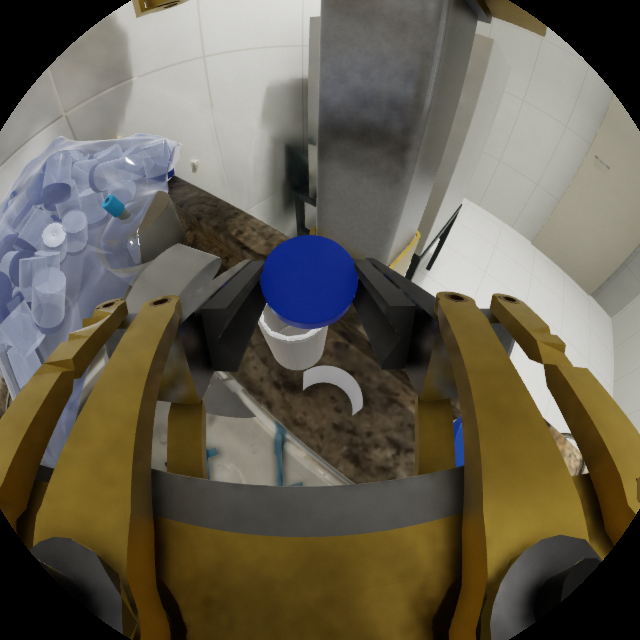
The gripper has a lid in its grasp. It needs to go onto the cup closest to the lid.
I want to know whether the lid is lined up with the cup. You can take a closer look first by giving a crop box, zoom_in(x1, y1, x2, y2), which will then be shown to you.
zoom_in(250, 210, 430, 390)
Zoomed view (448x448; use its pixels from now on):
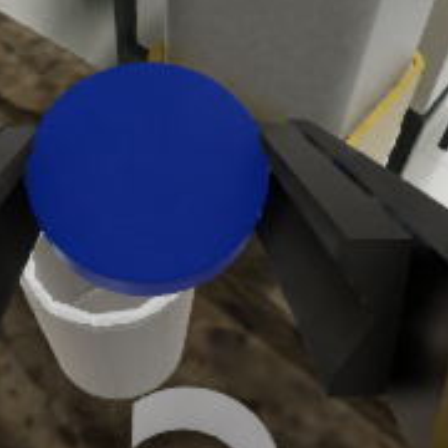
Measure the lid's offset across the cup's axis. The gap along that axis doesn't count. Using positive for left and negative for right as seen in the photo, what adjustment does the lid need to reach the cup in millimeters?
+10 mm
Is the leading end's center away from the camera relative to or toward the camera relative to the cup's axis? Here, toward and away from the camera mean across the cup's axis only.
toward
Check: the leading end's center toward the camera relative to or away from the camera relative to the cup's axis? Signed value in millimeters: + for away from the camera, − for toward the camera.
-1
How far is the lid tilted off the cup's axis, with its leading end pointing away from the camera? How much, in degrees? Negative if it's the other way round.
15
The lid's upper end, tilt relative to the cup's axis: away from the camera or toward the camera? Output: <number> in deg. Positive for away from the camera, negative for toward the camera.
-15
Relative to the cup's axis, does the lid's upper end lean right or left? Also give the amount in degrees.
left, 1°
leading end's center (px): [147, 184]
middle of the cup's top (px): [106, 242]
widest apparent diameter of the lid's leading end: 227 px
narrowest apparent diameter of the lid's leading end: 208 px
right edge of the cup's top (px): [192, 235]
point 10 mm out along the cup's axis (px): [103, 216]
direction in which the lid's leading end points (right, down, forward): [-0.03, 0.26, 0.97]
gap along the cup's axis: 22 mm
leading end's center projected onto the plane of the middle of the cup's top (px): [149, 244]
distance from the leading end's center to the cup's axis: 10 mm
